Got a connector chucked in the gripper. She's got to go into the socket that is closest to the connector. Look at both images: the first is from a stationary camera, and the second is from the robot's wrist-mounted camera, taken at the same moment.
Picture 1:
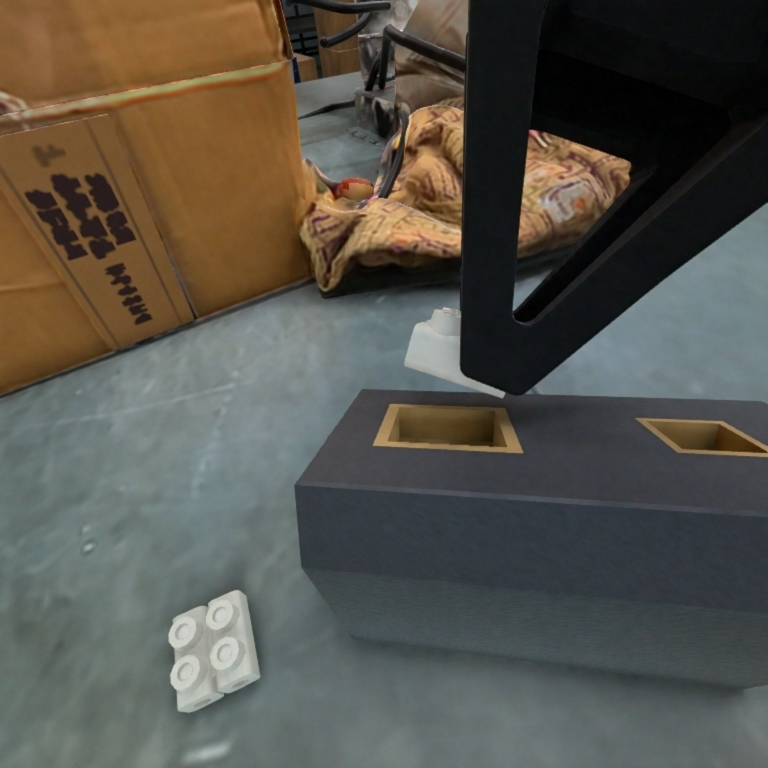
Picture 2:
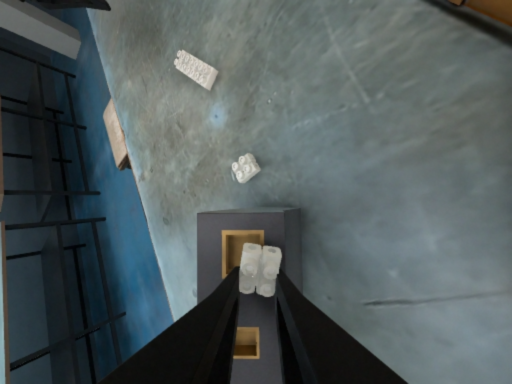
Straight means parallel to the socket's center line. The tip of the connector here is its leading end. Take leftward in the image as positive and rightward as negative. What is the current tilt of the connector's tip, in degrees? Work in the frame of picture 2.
3.6°
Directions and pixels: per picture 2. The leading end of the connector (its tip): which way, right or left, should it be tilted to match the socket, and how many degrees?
Right, 3.6°
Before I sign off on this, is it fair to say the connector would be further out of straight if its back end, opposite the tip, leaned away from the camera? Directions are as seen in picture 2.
Yes
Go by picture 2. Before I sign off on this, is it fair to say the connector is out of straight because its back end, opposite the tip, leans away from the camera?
Yes
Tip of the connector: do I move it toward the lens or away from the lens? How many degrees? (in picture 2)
Away from the lens, 14.6°
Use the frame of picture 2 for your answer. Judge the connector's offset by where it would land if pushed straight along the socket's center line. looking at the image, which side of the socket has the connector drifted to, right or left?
right
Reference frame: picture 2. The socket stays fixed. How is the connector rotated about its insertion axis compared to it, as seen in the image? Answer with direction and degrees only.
clockwise 10.1 degrees
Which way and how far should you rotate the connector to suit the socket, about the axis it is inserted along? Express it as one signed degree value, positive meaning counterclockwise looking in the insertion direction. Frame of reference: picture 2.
+10.1°
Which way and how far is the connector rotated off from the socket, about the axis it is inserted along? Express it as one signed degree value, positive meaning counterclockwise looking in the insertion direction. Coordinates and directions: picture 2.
-10.1°
